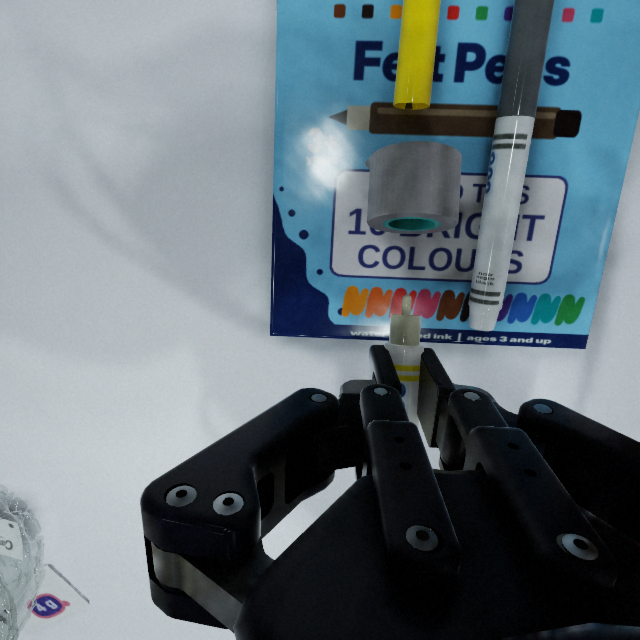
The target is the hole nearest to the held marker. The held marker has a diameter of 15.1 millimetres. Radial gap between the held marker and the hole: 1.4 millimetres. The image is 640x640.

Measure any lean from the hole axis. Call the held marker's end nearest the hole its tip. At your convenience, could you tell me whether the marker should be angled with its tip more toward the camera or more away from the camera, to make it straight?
Away
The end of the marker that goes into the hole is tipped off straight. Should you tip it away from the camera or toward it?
away
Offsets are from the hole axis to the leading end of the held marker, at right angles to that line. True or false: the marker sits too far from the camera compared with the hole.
False
